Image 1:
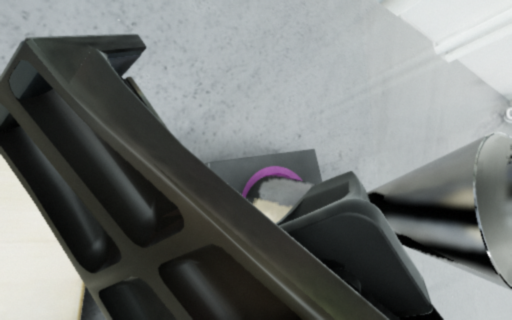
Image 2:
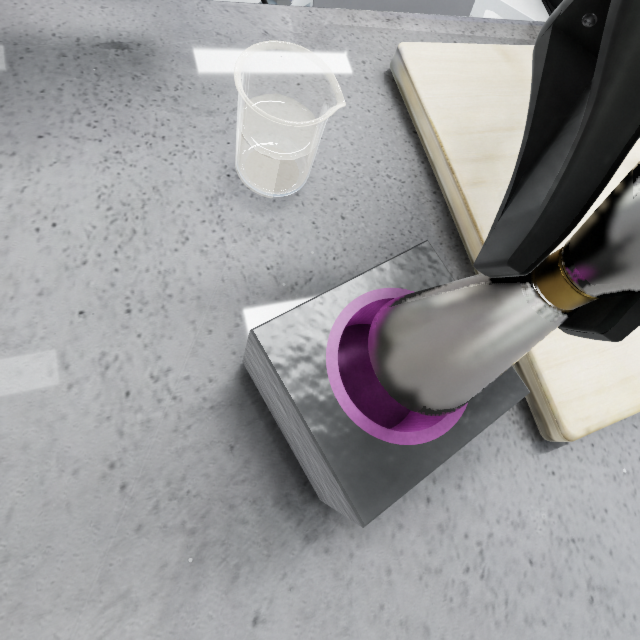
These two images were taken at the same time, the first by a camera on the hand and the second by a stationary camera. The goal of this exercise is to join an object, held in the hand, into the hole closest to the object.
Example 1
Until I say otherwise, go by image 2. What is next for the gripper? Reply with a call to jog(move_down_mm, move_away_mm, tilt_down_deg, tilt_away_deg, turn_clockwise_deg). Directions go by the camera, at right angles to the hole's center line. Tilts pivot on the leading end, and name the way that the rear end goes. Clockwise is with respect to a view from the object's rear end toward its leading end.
jog(-0.1, -7.2, 3, -5, 0)

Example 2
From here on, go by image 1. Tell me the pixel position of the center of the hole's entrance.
(280, 213)

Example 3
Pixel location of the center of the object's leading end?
(277, 213)

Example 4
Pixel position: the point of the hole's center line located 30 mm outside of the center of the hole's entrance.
(314, 210)

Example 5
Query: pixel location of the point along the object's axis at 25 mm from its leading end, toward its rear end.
(303, 212)

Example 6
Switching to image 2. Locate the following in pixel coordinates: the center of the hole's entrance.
(402, 361)

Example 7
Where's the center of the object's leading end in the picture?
(425, 352)

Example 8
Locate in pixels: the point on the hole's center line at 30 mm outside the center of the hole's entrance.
(445, 343)

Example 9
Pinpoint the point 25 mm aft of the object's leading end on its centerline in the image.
(468, 330)

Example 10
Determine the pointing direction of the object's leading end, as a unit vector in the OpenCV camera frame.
[-0.29, 0.35, 0.89]

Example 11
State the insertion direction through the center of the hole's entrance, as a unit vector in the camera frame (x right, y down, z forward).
[-0.24, 0.29, 0.93]

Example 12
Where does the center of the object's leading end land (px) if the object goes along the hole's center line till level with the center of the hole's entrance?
(417, 355)

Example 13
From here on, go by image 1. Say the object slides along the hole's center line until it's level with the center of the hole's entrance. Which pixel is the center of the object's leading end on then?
(271, 213)

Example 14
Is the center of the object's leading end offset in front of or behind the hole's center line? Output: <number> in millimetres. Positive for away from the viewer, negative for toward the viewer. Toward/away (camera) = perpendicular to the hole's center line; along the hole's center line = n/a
-7.2

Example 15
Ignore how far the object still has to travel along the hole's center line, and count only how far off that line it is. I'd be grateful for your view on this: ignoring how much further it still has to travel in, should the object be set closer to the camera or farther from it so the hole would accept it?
farther
